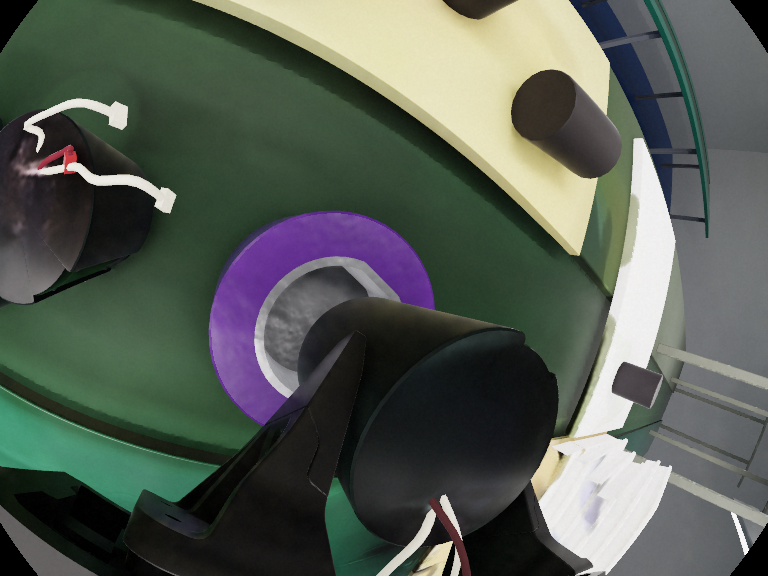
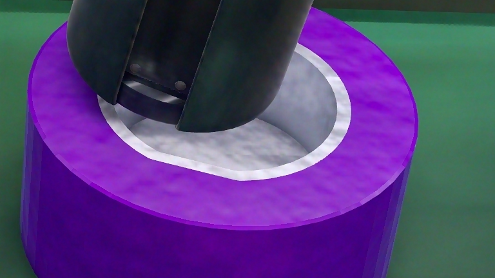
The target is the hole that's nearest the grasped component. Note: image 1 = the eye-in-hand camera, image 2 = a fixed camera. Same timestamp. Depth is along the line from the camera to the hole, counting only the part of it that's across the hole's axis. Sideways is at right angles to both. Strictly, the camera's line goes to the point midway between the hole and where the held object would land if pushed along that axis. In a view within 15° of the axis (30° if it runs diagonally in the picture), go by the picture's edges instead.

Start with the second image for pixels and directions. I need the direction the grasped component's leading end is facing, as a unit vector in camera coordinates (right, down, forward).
[-0.27, 0.70, 0.66]

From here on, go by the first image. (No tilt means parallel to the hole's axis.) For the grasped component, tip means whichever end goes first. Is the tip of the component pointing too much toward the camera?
No

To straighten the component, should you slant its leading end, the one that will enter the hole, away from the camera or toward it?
toward

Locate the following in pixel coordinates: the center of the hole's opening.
x=335, y=337

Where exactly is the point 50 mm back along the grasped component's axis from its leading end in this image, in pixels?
x=404, y=397

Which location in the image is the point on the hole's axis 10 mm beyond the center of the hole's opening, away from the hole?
x=341, y=343

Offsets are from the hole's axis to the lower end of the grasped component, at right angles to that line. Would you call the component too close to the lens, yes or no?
No

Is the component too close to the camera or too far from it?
Too far

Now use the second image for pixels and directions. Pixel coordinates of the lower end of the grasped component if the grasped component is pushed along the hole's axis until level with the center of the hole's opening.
x=170, y=81

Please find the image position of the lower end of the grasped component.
x=172, y=58

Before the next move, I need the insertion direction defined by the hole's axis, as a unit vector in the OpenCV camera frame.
[-0.12, 0.77, 0.63]

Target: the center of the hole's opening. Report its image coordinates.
x=224, y=97

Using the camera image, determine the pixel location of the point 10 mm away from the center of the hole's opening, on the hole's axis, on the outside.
x=227, y=74

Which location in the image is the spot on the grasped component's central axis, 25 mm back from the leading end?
x=190, y=4

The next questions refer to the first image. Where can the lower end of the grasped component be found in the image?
x=365, y=364

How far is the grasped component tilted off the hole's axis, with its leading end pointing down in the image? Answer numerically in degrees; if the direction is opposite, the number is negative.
1

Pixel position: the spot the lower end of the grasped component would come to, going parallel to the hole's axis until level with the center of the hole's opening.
x=358, y=357
